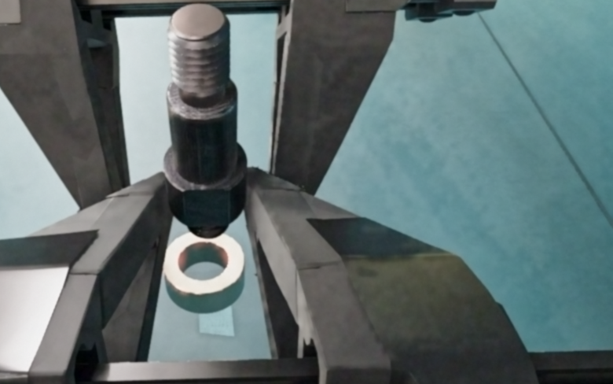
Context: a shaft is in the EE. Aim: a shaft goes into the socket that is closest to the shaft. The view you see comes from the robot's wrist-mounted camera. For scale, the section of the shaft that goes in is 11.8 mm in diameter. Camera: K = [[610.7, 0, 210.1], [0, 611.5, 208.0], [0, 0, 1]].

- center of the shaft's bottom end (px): [207, 223]
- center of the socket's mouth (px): [203, 260]
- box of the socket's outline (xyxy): [177, 241, 228, 280]
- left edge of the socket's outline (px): [177, 262]
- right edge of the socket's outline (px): [228, 258]
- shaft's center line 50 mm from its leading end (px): [200, 86]
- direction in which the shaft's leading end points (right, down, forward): [0.02, 0.58, 0.81]
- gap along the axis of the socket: 22 mm
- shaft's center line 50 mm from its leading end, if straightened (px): [195, 63]
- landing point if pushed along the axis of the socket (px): [211, 274]
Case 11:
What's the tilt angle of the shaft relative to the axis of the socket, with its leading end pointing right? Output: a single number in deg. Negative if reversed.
-1
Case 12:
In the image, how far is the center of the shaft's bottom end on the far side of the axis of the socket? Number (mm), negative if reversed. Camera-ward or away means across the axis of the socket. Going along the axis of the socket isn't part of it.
-5
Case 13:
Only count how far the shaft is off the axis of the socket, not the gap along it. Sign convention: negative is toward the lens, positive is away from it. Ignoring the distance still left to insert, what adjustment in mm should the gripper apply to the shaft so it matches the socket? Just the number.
5
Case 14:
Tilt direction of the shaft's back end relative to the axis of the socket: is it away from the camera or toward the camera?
toward
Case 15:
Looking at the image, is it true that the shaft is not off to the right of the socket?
No
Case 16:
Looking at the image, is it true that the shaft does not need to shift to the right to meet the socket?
Yes
